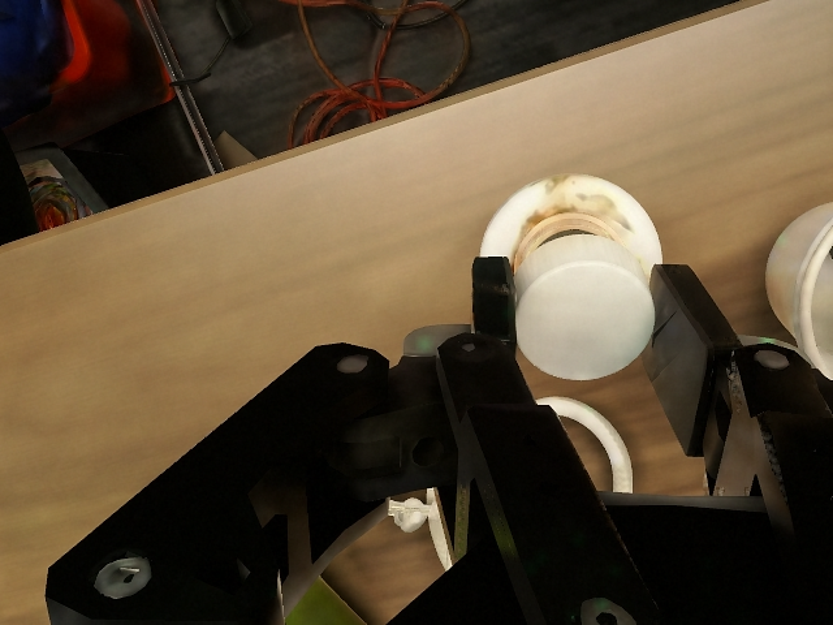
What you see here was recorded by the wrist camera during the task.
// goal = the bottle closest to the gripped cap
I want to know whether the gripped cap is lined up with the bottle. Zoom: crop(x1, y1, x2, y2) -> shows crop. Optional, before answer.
crop(410, 160, 670, 420)
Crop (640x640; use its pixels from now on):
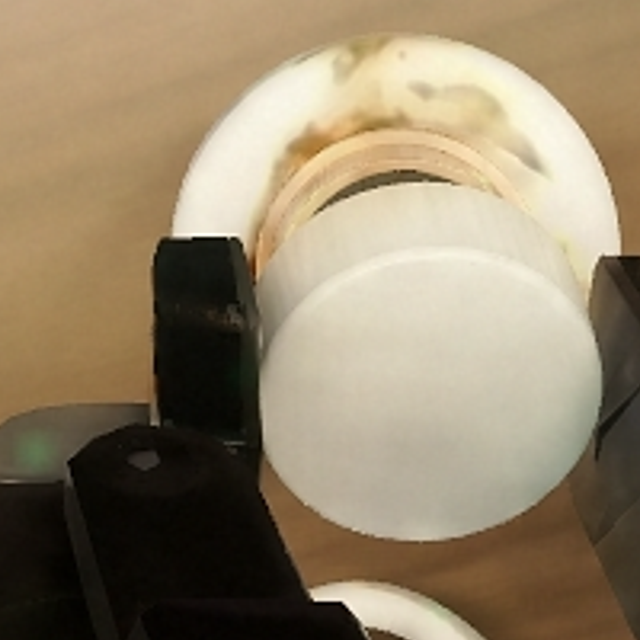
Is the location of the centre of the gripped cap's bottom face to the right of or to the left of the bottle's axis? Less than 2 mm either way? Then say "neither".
neither
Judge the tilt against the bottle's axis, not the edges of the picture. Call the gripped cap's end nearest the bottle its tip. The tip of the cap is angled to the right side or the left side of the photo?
It is angled to the left side.
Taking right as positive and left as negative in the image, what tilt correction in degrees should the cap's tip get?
5°
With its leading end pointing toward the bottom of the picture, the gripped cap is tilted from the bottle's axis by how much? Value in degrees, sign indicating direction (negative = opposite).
-22
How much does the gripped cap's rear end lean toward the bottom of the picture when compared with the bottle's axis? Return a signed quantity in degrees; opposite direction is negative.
22
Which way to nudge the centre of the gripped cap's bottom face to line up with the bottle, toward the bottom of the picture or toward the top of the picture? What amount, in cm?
0.30 cm up
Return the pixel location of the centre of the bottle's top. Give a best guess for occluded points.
x=402, y=283
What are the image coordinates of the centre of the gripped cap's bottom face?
x=411, y=331
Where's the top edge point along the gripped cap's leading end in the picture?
x=425, y=179
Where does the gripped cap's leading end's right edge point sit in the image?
x=582, y=327
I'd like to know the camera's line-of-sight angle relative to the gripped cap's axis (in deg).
30
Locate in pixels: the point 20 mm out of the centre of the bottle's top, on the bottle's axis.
x=411, y=311
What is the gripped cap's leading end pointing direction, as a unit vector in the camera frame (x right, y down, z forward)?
[0.05, -0.51, 0.86]
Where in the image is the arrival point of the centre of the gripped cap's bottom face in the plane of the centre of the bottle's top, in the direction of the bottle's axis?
x=407, y=318
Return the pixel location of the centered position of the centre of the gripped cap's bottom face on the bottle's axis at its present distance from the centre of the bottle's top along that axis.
x=406, y=294
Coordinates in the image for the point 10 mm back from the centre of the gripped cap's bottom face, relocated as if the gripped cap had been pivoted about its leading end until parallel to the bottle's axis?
x=416, y=348
